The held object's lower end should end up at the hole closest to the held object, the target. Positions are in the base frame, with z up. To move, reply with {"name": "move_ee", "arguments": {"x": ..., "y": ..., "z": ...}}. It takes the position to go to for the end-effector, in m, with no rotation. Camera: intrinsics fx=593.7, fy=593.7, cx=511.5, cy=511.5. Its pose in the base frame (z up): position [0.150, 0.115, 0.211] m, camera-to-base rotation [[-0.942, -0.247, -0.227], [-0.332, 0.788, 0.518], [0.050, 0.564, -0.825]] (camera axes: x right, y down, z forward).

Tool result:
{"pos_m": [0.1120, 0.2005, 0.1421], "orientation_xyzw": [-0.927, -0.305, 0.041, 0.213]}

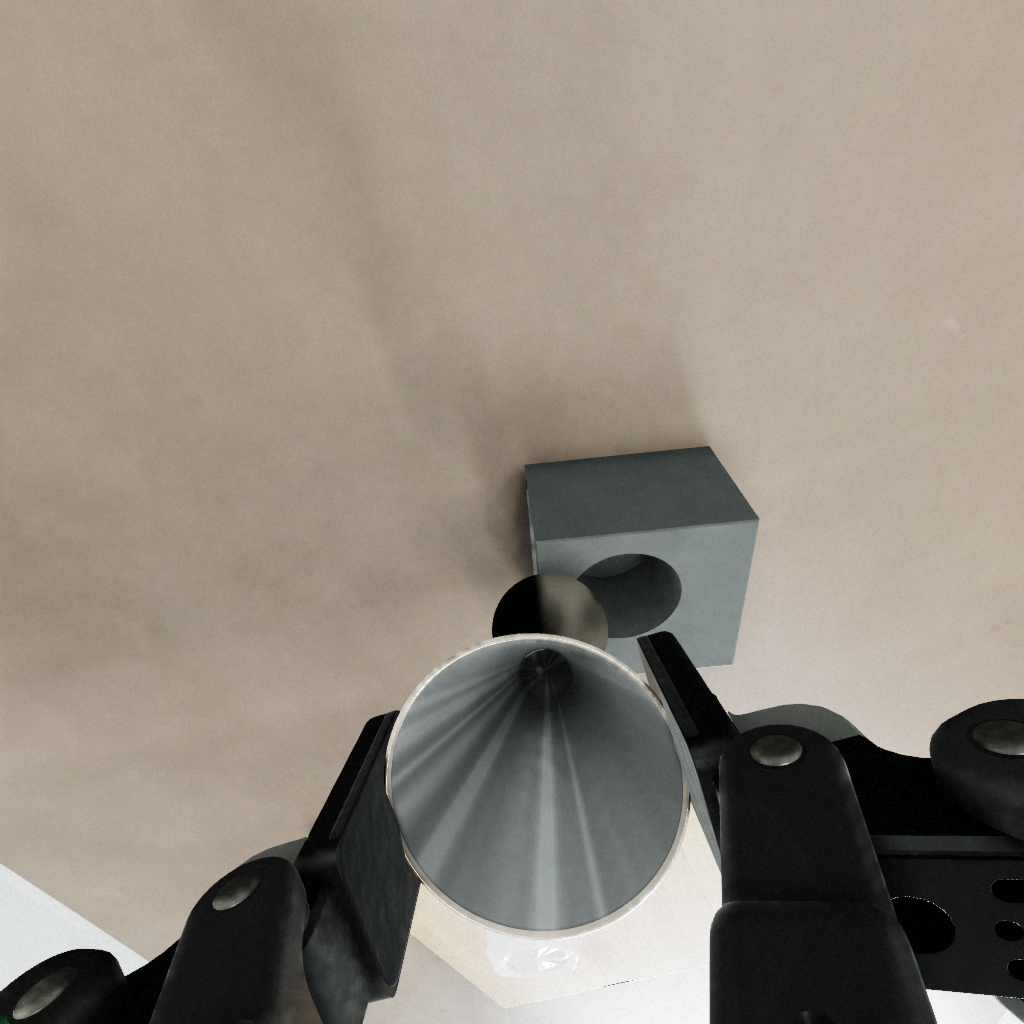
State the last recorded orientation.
[-0.927, -0.305, 0.041, 0.213]
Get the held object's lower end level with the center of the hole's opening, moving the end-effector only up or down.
{"name": "move_ee", "arguments": {"x": 0.1120, "y": 0.2005, "z": 0.1279}}
